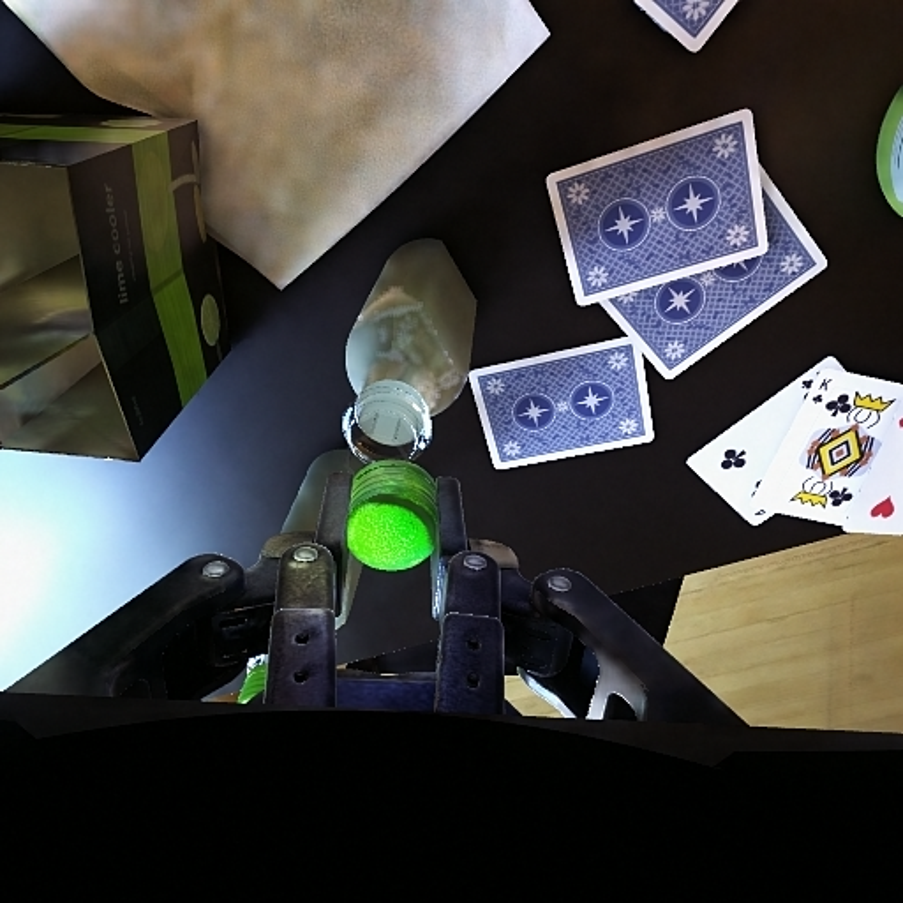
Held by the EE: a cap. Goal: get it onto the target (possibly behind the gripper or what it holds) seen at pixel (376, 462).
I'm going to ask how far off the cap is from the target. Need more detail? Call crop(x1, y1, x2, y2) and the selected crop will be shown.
crop(270, 380, 480, 590)
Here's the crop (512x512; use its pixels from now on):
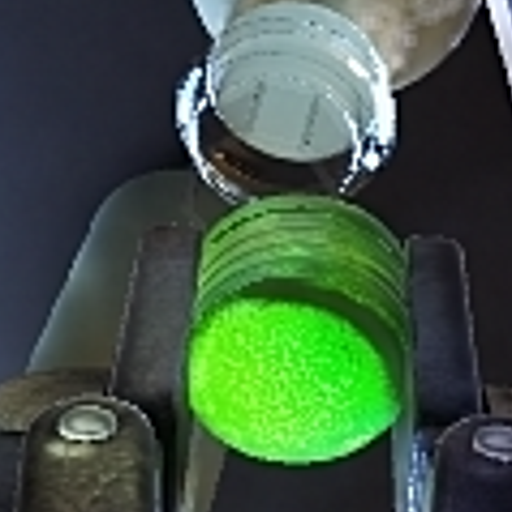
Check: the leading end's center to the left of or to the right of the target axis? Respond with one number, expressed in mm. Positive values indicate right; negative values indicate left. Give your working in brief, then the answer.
Leading end at (300, 287), target at (260, 200)
Gap along the axis ≈ 14.9 mm
Pushed straight on, it lands at (318, 217)
Its miss has a component of 59.9 px right
Scale that way ≈ 8.11 px/mm
Offset = 59.9 / 8.11 = 7.4 mm
So: 7.4
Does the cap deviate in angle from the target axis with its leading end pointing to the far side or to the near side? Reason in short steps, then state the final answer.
Leading end at (300, 287)
10 mm back along its center line: (298, 335)
If it were straight, that would be at (287, 338)
The difference has a component of 5.3 px to the near side
At about 7.03 px/mm, that's 5.3 / 7.03 = 0.8 mm
Its rear end leans asin(0.8 / 10) = 5° that way, so its leading end points to the far side
So: far side
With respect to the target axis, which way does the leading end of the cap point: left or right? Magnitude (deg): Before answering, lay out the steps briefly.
Leading end at (300, 287)
10 mm back along its center line: (298, 335)
If it were straight, that would be at (287, 338)
The difference has a component of 9.8 px right
At about 8.99 px/mm, that's 9.8 / 8.99 = 1.1 mm
Its rear end leans asin(1.1 / 10) = 6° that way, so its leading end points left
So: left, 6°
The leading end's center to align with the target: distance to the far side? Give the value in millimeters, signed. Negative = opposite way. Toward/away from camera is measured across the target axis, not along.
-0.2
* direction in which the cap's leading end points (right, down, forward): [-0.05, -0.49, 0.87]
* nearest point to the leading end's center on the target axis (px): (239, 268)
